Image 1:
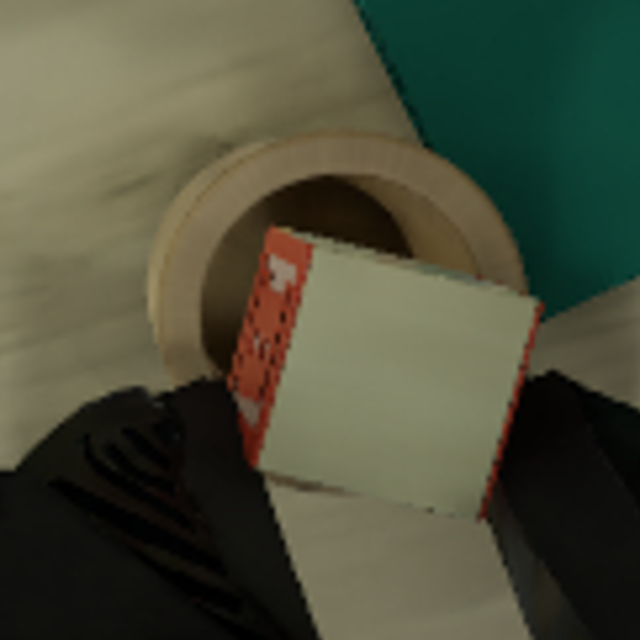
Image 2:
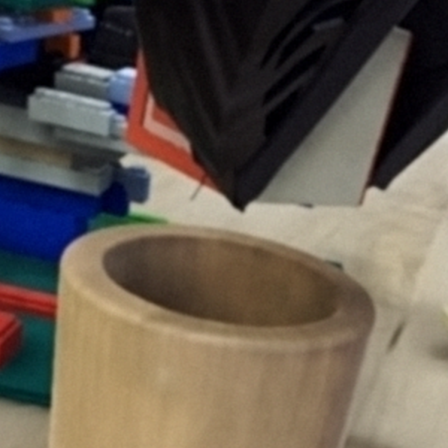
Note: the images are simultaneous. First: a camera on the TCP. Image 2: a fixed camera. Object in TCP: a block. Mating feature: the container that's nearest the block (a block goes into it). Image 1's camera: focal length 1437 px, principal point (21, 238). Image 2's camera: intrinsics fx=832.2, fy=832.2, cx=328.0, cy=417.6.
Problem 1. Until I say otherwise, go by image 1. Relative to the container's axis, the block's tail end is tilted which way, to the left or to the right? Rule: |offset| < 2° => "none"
right

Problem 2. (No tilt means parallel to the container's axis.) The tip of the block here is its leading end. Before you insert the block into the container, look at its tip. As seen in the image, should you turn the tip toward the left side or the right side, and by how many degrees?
The right side, 4 degrees

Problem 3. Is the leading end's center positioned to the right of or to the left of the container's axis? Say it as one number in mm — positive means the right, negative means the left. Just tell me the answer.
-2.8

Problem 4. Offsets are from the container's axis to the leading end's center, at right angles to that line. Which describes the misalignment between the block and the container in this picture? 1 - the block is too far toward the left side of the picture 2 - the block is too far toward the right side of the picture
1

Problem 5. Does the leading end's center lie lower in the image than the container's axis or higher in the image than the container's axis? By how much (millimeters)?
lower, 2.7 mm

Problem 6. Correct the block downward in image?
No

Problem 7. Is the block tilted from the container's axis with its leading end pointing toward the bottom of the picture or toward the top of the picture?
up

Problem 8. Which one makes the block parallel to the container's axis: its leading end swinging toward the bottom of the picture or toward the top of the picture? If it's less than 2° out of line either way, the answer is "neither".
down
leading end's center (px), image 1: (344, 346)
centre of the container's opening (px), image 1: (342, 314)
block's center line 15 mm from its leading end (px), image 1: (370, 365)
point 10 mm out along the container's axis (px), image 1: (353, 320)
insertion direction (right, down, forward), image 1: [0.06, -0.05, 1.00]
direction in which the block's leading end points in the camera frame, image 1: [0.00, -0.09, 1.00]
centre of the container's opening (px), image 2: (225, 274)
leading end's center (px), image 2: (245, 175)
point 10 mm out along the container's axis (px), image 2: (233, 222)
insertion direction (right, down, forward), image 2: [-0.21, 0.86, 0.47]
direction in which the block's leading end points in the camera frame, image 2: [-0.28, 0.86, 0.43]
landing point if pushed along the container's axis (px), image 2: (228, 282)
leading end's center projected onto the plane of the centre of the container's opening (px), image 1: (324, 331)
